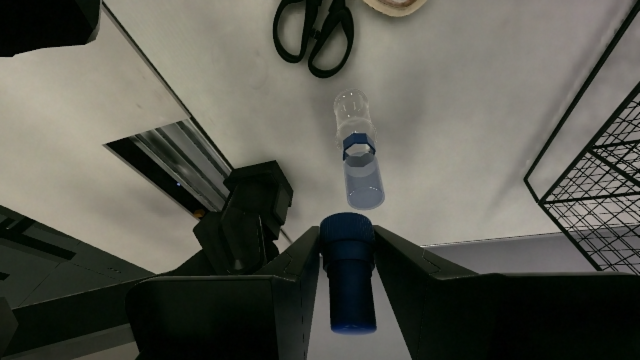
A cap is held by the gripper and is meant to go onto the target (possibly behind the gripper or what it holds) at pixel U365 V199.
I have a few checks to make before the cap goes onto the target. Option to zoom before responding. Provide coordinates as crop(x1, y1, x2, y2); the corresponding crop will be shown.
crop(250, 160, 450, 360)
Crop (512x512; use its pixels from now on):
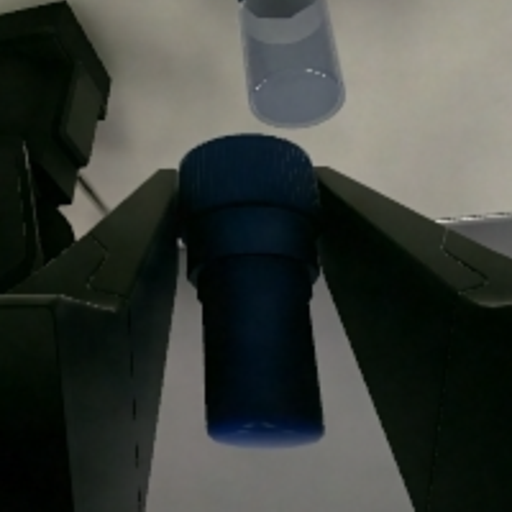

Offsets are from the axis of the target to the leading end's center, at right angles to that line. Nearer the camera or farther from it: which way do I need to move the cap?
Nearer the camera.

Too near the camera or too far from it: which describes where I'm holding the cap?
Too far from it.

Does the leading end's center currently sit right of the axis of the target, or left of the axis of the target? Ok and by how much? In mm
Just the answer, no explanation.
left, 12.3 mm

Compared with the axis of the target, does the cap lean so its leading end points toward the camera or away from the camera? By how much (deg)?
toward, 1°
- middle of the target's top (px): [296, 101]
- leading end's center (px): [244, 171]
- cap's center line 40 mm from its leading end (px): [262, 398]
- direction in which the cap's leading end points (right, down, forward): [0.02, -0.72, 0.70]

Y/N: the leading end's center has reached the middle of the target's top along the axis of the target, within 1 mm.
no
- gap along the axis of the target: 11.6 mm
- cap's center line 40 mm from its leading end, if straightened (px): [258, 397]
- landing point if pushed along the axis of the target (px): [241, 126]
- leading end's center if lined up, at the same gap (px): [304, 147]
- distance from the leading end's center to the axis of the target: 14.1 mm
